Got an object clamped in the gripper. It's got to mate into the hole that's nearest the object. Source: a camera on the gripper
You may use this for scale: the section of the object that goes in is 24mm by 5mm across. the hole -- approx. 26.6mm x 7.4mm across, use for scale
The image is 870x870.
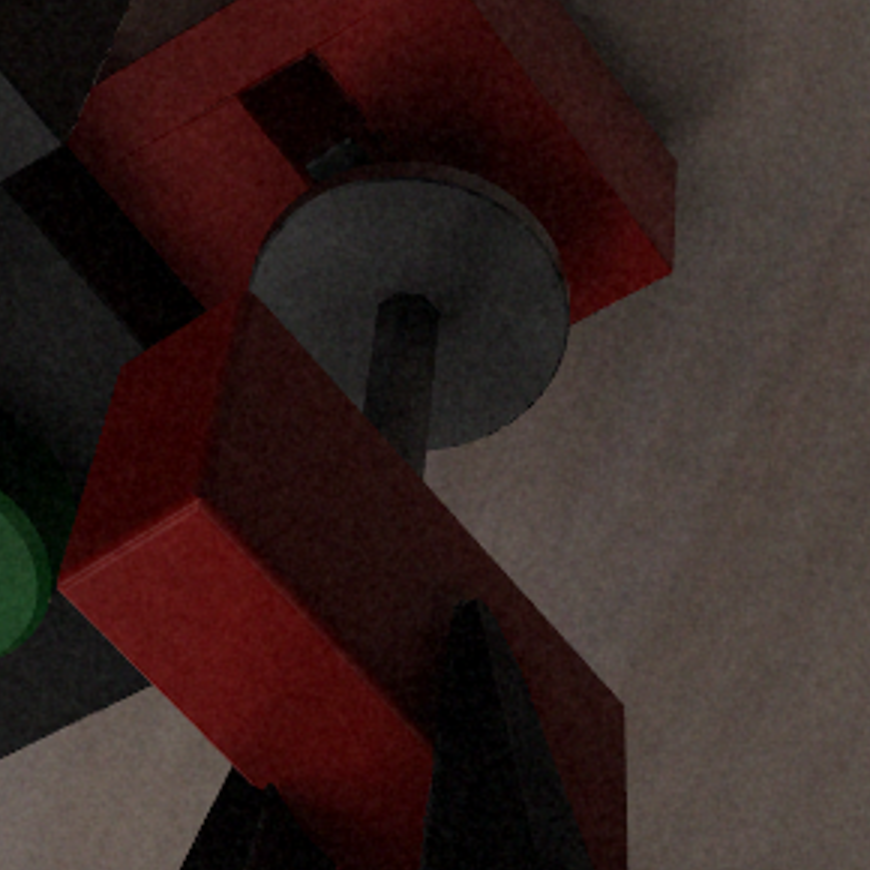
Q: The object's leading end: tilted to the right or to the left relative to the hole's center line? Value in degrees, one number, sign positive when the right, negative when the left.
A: -2.3
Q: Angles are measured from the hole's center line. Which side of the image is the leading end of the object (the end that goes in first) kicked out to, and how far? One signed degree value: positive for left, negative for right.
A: 2.3°
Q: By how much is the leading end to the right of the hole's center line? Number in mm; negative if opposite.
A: +4.8
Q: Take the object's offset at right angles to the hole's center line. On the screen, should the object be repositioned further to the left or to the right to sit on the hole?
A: It should be repositioned further to the left.
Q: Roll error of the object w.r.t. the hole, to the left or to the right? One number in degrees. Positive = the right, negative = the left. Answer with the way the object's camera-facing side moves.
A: -2.2
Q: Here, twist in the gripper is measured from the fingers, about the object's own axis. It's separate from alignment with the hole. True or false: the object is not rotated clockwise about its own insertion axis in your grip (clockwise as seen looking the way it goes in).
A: True
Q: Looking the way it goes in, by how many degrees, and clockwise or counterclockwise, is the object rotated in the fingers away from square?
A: It's rotated 12.8° counterclockwise away from square.
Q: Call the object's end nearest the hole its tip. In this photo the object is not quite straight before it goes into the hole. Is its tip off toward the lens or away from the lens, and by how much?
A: Away from the lens, 2.6°
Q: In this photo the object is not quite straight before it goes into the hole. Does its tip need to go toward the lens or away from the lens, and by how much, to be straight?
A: Toward the lens, 2.6°
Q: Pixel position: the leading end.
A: (418, 225)
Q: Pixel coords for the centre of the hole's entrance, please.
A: (369, 189)
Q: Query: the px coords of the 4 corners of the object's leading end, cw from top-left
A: (312, 140), (355, 112), (520, 308), (479, 334)
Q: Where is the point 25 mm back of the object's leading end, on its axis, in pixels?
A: (399, 389)
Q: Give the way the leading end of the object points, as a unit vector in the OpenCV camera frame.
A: [0.05, -0.46, 0.89]
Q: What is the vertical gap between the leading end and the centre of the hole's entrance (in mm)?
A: 3.7 mm
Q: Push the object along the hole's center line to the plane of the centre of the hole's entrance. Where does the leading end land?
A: (423, 203)
